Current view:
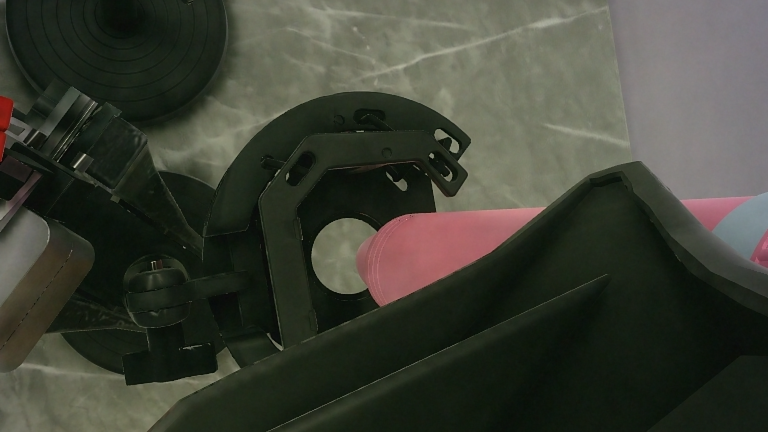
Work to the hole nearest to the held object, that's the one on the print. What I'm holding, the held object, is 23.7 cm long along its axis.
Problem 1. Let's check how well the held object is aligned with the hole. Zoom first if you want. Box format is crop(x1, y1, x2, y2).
crop(290, 150, 530, 390)
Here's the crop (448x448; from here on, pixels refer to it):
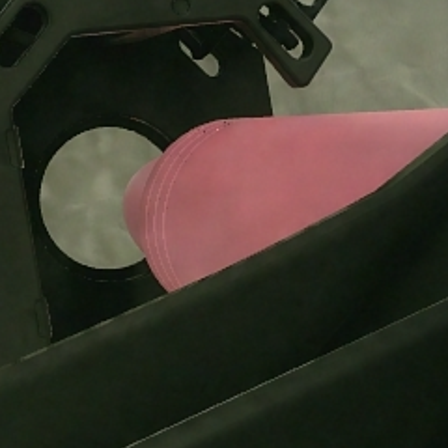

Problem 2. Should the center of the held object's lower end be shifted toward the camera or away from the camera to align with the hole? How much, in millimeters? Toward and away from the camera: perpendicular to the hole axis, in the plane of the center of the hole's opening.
toward, 7.3 mm

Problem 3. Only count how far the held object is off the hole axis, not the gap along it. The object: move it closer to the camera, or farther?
Closer

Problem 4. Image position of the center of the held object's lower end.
(162, 206)

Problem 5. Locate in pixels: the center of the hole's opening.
(113, 197)

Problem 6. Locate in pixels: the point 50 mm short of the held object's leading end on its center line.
(266, 224)

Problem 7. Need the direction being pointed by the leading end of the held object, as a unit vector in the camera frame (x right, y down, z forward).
[-0.32, 0.00, 0.95]

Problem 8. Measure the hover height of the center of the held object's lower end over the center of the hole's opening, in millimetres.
8.6 mm

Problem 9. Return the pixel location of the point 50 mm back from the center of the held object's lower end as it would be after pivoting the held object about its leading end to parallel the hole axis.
(260, 218)

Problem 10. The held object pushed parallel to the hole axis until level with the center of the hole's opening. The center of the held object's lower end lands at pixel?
(149, 204)
